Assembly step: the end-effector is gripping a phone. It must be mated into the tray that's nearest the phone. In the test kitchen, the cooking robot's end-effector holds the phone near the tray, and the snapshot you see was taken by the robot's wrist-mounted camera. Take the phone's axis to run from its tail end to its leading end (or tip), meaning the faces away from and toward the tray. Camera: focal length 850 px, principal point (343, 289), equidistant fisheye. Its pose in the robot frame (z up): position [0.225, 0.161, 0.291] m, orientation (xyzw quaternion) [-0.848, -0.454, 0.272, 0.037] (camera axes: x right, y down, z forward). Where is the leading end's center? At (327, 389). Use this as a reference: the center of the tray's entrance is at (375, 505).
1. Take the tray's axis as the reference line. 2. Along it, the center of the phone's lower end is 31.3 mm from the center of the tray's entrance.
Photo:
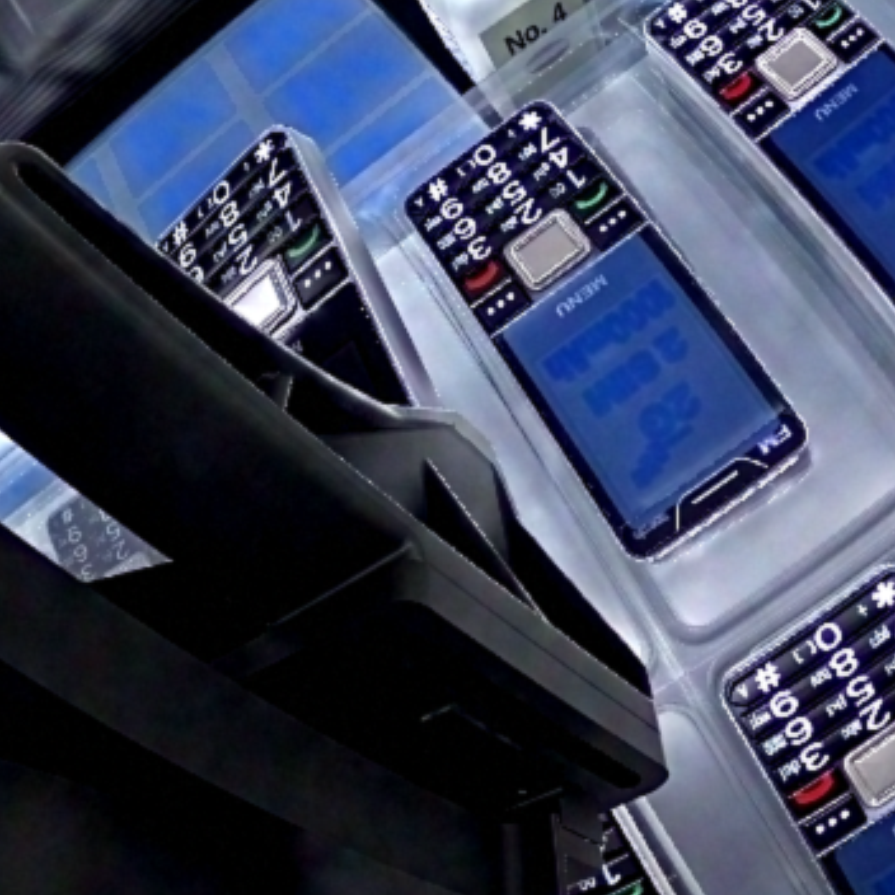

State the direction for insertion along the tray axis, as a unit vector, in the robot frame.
[0.00, 0.00, -1.00]
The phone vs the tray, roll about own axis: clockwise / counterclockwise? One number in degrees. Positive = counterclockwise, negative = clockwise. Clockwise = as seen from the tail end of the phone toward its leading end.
-4
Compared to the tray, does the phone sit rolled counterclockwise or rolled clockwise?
clockwise
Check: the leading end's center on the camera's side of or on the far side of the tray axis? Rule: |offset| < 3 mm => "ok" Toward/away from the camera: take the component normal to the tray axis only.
far side
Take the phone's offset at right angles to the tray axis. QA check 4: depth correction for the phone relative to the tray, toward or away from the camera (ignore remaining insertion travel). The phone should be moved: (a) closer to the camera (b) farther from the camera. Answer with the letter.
a
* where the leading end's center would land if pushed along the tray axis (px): (381, 414)
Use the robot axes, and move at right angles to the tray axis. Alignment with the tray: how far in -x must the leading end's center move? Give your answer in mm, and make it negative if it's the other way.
-19
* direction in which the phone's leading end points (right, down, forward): [0.62, 0.24, 0.75]
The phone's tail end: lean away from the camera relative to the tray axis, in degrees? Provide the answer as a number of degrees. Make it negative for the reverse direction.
11
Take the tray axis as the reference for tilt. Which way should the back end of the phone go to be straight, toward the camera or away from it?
Toward the camera, by 11°.
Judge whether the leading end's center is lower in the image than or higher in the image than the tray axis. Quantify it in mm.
higher, 22 mm
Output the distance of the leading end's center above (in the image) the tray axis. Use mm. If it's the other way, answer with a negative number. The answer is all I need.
22
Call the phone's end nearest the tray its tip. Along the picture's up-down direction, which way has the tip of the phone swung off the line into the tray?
Upward
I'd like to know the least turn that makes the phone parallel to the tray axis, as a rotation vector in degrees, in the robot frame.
[-12, 5, 0]
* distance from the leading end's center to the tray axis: 23 mm
